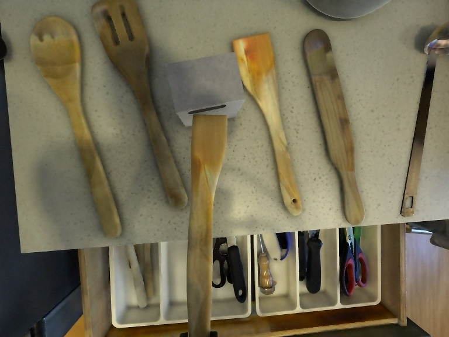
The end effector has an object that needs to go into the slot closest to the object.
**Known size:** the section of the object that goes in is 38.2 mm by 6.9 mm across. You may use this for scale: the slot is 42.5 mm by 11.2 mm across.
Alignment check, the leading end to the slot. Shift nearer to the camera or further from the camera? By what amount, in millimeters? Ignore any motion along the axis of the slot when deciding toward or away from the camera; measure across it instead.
Can't tell exactly from this view: somewhere between 15 mm nearer and 2 mm further. I'd look again from closer, or from another side.
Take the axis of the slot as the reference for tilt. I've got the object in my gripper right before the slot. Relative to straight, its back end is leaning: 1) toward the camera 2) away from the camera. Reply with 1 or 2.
1
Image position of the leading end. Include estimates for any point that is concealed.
[210, 115]
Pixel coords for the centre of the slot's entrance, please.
[207, 109]
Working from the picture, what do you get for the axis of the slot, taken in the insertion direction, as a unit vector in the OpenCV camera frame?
[-0.21, -0.98, -0.05]
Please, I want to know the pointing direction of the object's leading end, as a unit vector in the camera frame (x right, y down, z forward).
[-0.01, -0.95, 0.33]
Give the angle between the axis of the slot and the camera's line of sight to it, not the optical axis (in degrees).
74.7°
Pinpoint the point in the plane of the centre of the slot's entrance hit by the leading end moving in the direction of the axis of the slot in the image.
[208, 109]
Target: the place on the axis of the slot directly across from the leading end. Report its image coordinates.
[208, 114]
